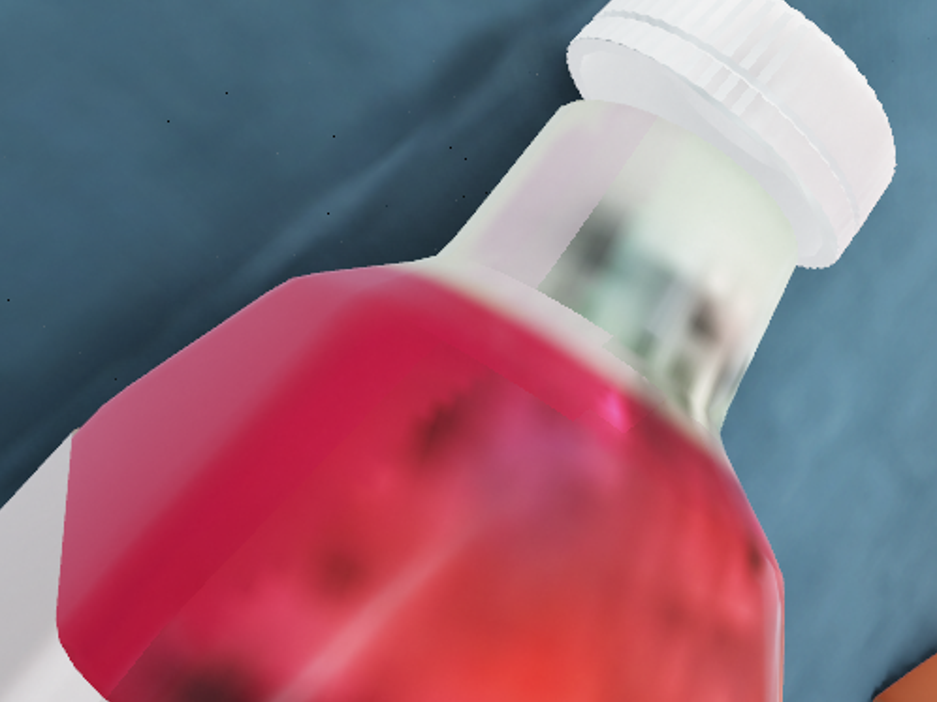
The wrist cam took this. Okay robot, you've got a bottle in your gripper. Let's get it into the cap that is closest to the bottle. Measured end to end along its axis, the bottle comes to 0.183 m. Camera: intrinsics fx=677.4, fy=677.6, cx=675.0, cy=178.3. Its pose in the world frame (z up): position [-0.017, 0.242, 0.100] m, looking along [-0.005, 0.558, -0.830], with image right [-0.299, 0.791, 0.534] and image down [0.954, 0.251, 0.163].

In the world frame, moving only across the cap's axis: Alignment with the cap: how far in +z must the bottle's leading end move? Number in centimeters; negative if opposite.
+0.16
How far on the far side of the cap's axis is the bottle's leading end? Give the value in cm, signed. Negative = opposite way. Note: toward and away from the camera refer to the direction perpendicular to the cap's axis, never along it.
+0.21
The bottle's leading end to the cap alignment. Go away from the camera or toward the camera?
Toward
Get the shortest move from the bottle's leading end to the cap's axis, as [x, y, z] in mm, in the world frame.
[-0.7, -1.4, 1.6]
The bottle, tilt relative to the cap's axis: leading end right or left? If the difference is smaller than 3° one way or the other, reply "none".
Left
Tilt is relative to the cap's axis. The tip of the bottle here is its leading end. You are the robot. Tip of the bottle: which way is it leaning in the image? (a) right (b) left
b
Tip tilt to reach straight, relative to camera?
9.5° toward the camera.
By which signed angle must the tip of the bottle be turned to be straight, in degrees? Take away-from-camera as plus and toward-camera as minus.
-9.5°
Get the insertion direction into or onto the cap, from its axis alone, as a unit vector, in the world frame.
[-0.89, 0.45, 0.00]
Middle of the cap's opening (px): (695, 160)
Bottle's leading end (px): (671, 196)
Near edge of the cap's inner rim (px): (731, 117)
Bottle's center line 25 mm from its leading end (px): (551, 384)
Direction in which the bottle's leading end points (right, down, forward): [0.49, -0.77, 0.41]
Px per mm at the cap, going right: 8.5
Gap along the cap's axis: 0.47 cm
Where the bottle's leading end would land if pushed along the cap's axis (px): (695, 167)
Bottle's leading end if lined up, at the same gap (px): (670, 190)
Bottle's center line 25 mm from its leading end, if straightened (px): (528, 367)
